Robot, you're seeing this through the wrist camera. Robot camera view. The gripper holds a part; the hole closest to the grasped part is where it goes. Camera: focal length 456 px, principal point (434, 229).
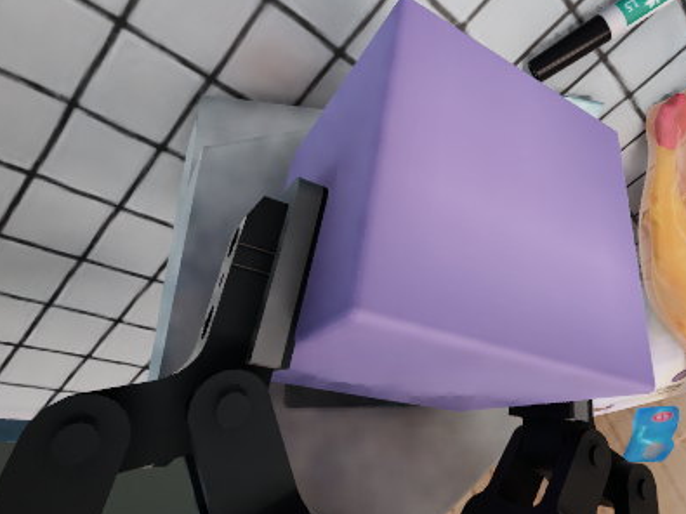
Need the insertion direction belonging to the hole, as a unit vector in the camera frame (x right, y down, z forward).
[-0.56, 0.34, 0.75]
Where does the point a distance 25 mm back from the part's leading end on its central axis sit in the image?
(417, 258)
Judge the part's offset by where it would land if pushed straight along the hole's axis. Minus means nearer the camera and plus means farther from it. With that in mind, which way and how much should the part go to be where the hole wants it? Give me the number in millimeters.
+9.6 mm
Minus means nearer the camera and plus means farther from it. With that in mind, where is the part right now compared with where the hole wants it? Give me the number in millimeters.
-9.6 mm
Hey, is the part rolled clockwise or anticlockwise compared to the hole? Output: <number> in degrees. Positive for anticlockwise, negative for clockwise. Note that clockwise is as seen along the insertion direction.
-8
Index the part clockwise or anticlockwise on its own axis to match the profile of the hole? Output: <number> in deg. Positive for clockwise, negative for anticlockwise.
-8
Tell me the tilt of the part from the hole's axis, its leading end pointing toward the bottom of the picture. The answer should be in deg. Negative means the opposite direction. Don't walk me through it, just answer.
+1
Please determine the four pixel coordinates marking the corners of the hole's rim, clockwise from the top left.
(303, 179), (471, 222), (484, 405), (282, 408)
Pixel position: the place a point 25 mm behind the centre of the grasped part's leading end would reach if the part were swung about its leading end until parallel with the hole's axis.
(417, 259)
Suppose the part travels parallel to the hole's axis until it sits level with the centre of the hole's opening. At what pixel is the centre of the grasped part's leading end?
(365, 287)
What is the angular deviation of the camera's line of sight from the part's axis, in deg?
32
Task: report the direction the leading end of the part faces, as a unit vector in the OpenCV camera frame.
[-0.56, 0.36, 0.75]
